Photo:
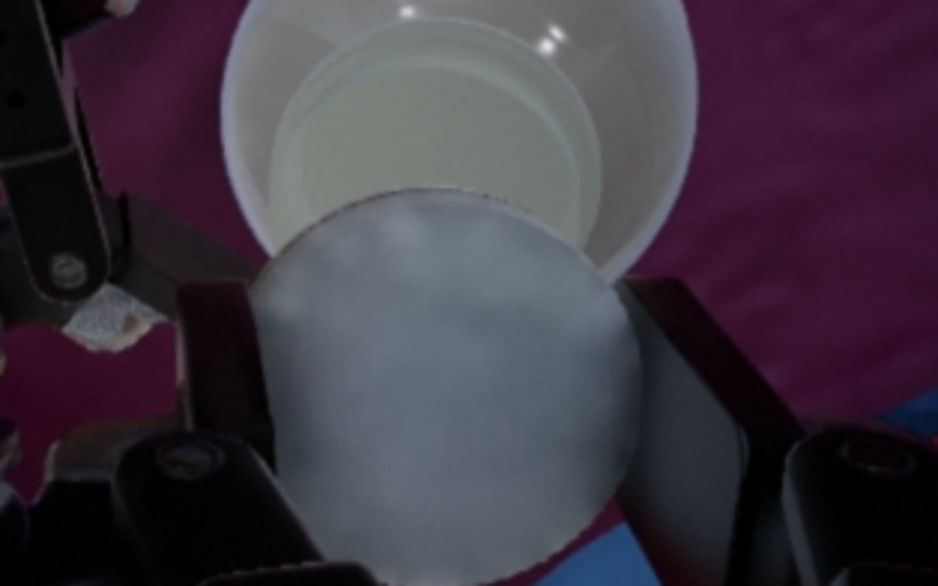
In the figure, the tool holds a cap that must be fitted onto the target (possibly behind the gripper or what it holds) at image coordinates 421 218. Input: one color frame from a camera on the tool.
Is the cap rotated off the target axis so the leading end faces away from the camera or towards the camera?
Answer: Away
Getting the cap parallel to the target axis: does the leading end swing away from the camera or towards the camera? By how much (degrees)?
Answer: Towards, 8°
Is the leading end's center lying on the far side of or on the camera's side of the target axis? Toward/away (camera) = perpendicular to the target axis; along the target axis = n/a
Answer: Far side
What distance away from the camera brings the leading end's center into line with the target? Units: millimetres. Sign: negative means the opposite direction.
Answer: -8.5
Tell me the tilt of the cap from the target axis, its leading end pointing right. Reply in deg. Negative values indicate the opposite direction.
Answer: -11
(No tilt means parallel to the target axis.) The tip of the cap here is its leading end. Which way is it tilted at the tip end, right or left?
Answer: left
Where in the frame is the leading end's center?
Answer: (422, 371)
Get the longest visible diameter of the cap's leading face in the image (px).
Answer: 389 px
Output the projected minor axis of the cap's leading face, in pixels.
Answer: 363 px
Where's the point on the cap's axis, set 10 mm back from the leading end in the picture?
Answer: (437, 402)
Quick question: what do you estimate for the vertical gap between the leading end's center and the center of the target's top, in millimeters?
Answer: 23.5 mm
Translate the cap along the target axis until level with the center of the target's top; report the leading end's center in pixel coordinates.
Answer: (436, 293)
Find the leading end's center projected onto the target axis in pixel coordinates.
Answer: (404, 288)
